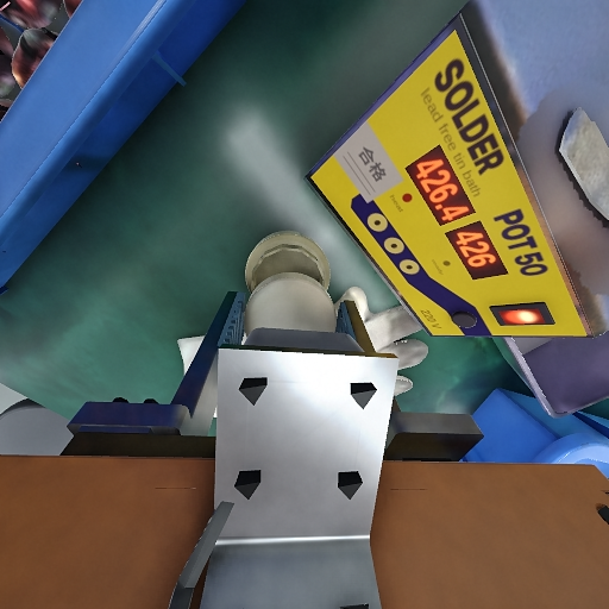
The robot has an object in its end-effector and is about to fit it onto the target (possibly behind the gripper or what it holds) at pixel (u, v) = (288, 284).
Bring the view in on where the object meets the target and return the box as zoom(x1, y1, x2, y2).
zoom(200, 200, 400, 400)
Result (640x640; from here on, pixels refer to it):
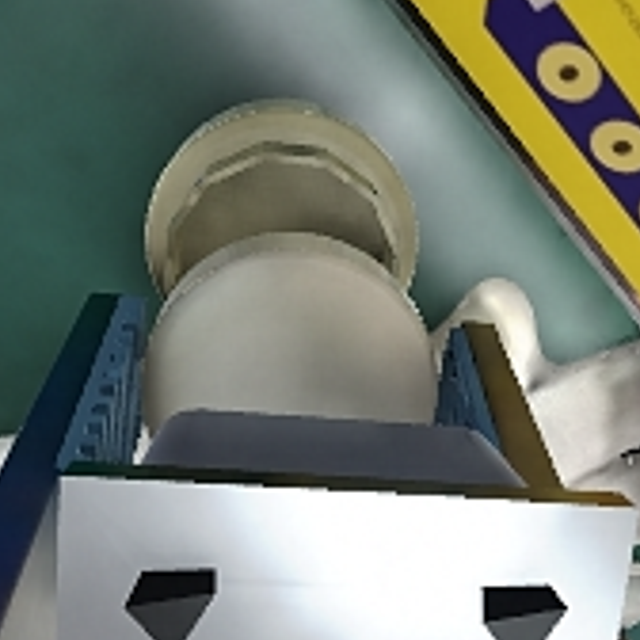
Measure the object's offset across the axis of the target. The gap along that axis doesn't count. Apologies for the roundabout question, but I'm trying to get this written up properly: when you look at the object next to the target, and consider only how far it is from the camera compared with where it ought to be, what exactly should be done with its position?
Move it closer to the camera
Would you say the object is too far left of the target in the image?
No
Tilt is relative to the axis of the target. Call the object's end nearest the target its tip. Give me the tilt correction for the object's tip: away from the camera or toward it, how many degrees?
Toward the camera, 5.7°
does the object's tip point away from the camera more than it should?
yes
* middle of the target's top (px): (283, 272)
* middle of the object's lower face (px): (289, 366)
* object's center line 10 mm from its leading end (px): (290, 385)
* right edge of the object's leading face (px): (425, 365)
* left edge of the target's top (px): (163, 271)
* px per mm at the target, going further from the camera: 4.9
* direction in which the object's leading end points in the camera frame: [-0.07, -0.31, 0.95]
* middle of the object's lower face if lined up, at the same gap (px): (283, 287)
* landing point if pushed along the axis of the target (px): (289, 347)
